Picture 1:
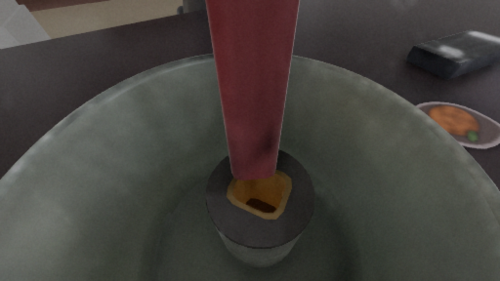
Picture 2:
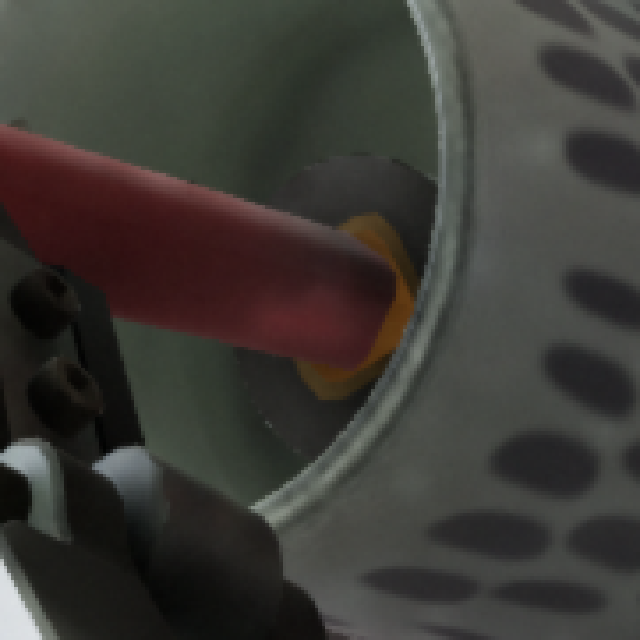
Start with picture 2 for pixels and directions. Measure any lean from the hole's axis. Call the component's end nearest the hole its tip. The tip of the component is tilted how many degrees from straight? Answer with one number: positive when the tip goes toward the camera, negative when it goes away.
-3°
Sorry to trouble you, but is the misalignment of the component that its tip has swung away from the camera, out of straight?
Yes
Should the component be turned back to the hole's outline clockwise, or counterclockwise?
clockwise
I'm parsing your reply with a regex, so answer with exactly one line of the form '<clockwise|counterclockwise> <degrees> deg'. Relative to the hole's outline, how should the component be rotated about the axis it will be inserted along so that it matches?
clockwise 31 deg
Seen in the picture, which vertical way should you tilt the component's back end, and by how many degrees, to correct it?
Up, 2°
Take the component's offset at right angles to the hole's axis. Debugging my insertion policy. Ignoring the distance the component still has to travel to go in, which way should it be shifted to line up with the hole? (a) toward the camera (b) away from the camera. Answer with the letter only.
b
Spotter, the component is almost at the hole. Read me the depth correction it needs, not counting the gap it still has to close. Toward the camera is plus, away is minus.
-6 mm
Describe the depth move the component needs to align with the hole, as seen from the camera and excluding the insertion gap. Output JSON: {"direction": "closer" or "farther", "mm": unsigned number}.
{"direction": "farther", "mm": 6}
